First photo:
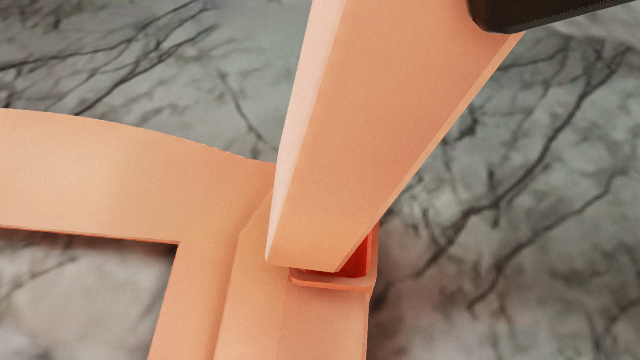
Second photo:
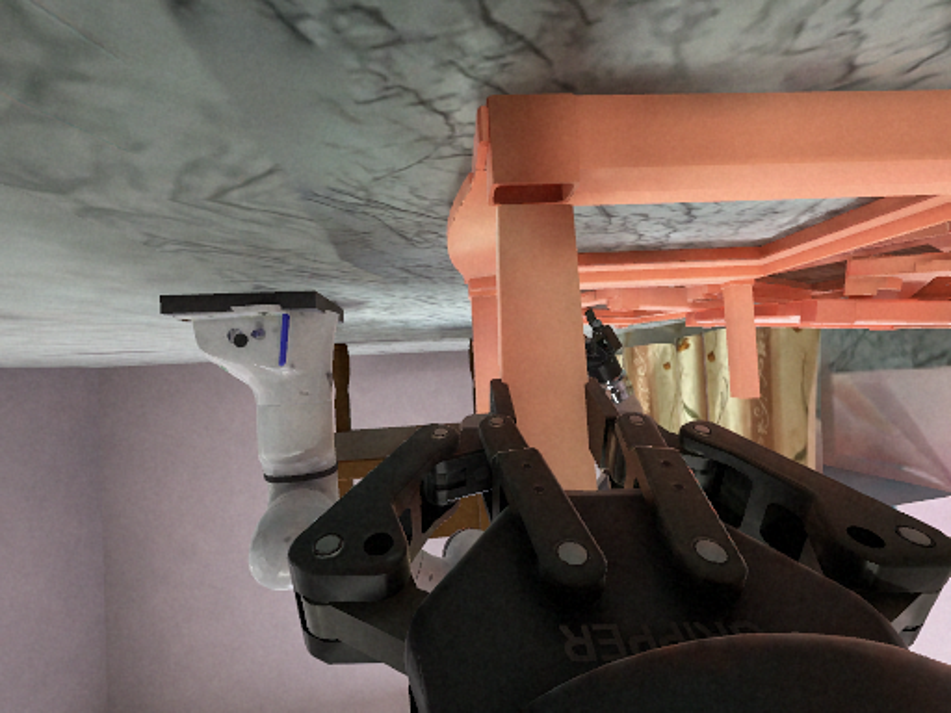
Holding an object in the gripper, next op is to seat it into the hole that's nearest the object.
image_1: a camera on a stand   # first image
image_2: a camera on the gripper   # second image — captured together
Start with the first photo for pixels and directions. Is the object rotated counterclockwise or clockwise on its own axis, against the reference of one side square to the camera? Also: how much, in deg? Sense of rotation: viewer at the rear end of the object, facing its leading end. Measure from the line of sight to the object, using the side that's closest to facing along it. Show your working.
Across its leading end, its midline runs from (272, 200) to (342, 210)
Square to the camera, that would run from (274, 191) to (341, 219)
So it's rolled about 16° counterclockwise
So: Counterclockwise, 16 degrees
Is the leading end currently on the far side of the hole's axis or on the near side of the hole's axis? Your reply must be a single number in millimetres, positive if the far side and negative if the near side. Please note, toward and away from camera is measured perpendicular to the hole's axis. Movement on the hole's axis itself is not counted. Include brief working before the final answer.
The first photo: leading end at (307, 205), hole at (338, 214)
The second photo: leading end at (532, 217), hole at (531, 194)
Let g be the gap along the axis, d the offset away from the first photo's camera, and s the offset to the right in the first photo
s ≈ -8.4 mm
In the first photo it looks 2.3 mm out along the axis: 0.4 g + 0.91 d + 0.08 s = 2.3
In the second photo it looks 10.6 mm out along the axis: 0.92 g - 0.02 d - 0.4 s = 10.6
Solving: g = 7.9 mm, d = -0.2 mm
So: -0.2
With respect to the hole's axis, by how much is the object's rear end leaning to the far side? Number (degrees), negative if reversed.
1
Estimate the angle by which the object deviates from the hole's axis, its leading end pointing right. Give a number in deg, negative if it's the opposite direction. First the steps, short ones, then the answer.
Leading end at (307, 205)
50 mm back along its center line: (359, 82)
If it were straight, that would be at (291, 84)
The difference has a component of 67.5 px right
At about 5.7 px/mm, that's 67.5 / 5.7 = 11.8 mm
Its rear end leans asin(11.8 / 50) = 14° that way, so its leading end points left
So: -14
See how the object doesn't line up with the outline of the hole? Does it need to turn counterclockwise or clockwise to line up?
clockwise
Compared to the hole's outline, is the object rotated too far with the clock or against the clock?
against
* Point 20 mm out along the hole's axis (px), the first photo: (338, 182)
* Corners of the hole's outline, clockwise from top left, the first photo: (310, 157), (376, 162), (369, 280), (295, 273)
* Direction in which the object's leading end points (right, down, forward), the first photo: [-0.20, 0.49, 0.85]
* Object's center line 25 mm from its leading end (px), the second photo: (535, 263)
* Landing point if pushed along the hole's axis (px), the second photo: (531, 201)
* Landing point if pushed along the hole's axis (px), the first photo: (309, 217)
